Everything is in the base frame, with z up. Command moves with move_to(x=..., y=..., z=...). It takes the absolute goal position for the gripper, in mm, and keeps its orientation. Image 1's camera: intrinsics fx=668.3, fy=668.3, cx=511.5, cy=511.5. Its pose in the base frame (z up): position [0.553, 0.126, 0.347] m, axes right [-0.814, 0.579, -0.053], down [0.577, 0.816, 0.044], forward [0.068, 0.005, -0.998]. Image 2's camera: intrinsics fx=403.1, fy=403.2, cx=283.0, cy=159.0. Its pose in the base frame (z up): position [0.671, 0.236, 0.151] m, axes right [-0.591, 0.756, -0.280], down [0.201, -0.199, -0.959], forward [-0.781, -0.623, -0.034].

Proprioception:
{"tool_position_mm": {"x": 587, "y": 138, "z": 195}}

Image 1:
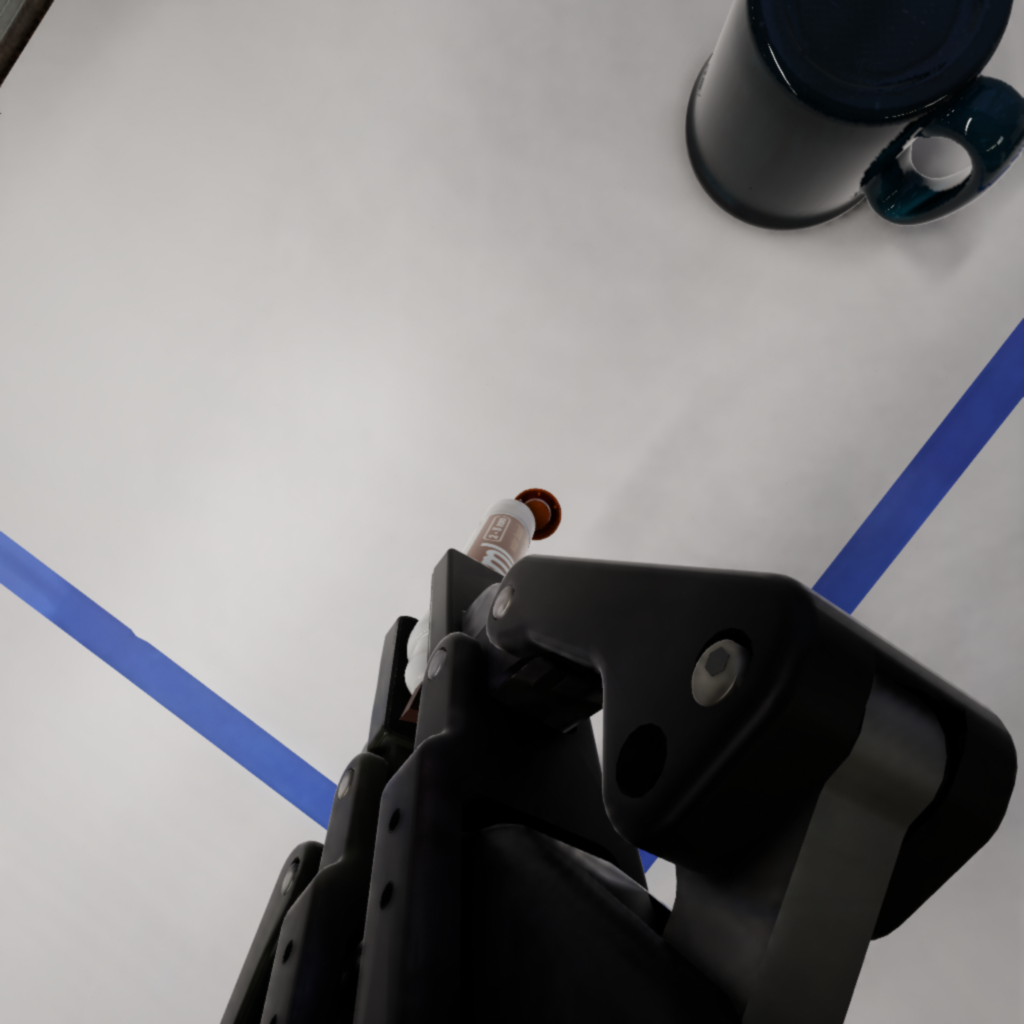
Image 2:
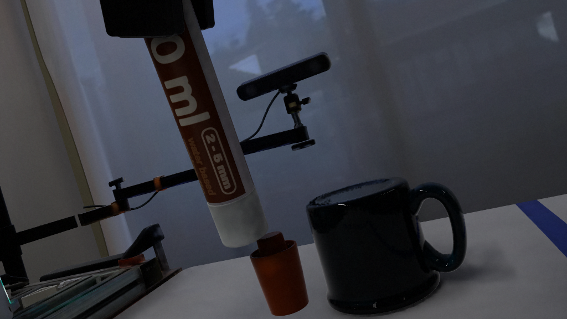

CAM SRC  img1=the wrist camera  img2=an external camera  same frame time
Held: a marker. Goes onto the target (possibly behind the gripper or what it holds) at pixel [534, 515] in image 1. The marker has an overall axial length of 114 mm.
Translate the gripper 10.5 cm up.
move_to(x=587, y=138, z=300)
